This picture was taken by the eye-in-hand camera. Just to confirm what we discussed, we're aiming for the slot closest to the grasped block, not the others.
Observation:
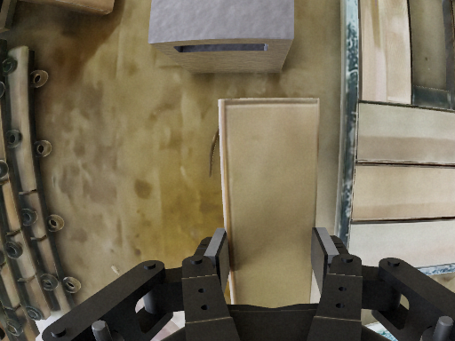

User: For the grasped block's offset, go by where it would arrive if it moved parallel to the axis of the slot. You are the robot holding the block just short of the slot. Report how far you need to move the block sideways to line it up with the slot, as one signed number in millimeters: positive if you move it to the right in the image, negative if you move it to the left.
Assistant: -26 mm
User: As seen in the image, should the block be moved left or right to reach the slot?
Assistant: Left
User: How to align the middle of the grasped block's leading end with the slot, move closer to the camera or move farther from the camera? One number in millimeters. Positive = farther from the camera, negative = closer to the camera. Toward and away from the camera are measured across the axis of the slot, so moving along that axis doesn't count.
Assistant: 25
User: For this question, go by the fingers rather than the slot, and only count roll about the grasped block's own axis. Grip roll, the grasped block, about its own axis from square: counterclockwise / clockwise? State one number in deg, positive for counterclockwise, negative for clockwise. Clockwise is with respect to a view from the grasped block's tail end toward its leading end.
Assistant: -17
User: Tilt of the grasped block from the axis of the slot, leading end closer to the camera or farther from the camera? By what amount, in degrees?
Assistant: closer, 5 degrees
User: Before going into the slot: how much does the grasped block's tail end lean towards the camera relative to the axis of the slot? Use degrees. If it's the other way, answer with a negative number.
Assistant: -5
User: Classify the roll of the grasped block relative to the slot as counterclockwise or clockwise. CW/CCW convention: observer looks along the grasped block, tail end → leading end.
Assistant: clockwise
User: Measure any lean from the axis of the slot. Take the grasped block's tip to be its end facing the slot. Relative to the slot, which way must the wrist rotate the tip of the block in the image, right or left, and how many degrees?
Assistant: Right, 2 degrees
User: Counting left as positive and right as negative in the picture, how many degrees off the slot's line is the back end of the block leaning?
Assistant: -2°
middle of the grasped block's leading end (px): (269, 98)
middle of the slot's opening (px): (221, 47)
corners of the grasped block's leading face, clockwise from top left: (217, 99), (310, 98), (320, 98), (221, 99)
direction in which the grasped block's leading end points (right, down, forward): [0.00, -0.96, -0.30]
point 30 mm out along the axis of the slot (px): (219, 99)
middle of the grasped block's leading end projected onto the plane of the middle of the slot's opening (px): (271, 35)
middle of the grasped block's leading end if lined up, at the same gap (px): (219, 101)
